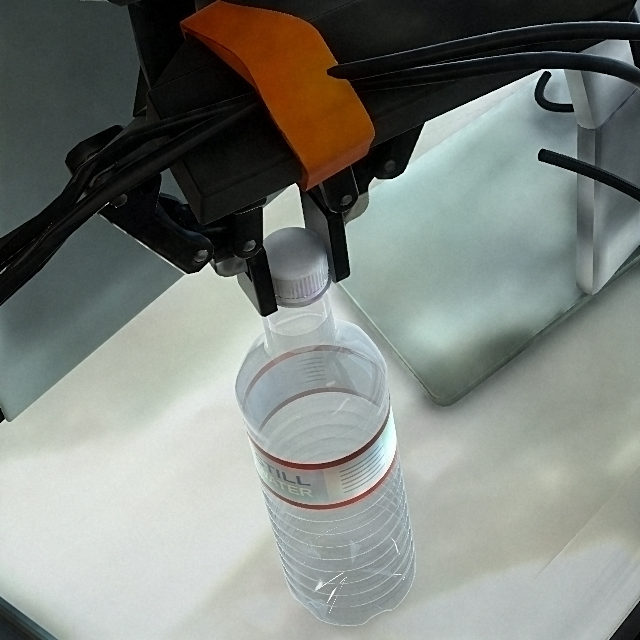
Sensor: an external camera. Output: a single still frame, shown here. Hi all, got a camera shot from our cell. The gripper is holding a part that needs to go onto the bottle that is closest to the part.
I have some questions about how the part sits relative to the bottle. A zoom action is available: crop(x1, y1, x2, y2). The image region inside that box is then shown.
crop(230, 220, 380, 370)
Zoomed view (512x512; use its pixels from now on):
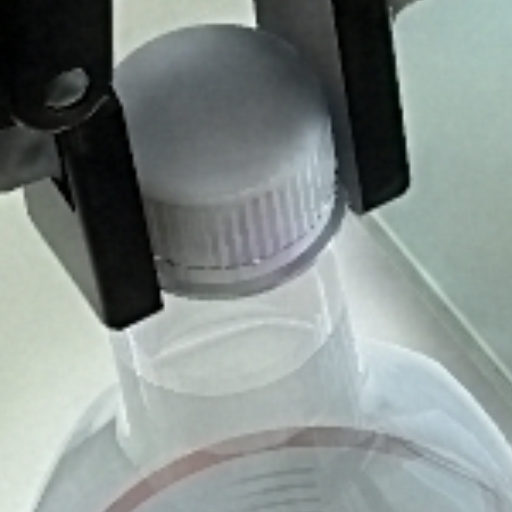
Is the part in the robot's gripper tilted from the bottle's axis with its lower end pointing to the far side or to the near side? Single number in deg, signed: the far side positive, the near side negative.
1
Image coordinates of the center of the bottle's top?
[223, 300]
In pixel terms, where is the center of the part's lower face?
[224, 205]
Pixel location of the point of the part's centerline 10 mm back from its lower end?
[214, 146]
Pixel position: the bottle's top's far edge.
[207, 226]
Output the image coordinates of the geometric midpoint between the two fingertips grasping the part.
[223, 211]
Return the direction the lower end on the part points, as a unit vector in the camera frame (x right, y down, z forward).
[0.10, 0.62, 0.78]
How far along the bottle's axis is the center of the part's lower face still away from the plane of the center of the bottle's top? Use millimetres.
15.5 mm
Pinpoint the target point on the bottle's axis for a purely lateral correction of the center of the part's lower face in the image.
[203, 210]
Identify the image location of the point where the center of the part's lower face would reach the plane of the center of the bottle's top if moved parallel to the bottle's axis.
[244, 296]
